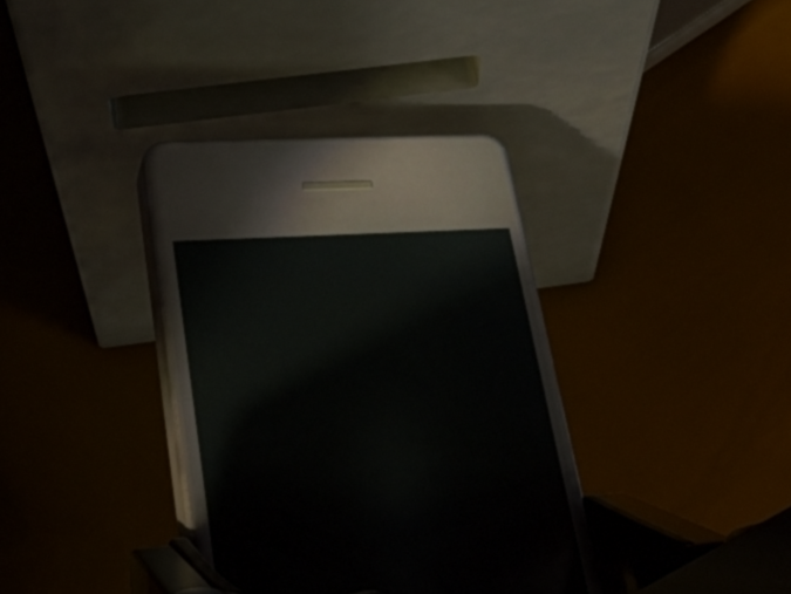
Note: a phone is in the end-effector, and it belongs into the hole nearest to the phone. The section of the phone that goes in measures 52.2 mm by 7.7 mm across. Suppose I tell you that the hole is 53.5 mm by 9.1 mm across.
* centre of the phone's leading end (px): [324, 147]
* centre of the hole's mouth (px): [298, 92]
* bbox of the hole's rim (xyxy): [107, 54, 481, 130]
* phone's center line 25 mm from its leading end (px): [352, 304]
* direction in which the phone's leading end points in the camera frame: [-0.21, -0.87, 0.45]
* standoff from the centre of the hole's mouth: 12 mm
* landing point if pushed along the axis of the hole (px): [312, 76]

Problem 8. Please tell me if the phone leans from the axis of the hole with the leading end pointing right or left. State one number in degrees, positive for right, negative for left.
-1

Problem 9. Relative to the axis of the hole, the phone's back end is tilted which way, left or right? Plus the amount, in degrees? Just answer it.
1 deg right

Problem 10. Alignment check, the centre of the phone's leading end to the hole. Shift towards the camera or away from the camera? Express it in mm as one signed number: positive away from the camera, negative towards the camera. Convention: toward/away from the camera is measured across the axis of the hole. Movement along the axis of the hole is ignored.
4

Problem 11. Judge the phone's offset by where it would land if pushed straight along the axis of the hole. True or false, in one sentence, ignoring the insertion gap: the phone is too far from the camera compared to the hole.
False, it is not too far from the camera.

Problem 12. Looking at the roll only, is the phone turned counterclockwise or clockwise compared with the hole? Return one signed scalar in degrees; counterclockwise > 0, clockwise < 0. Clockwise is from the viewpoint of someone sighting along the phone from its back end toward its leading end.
-13
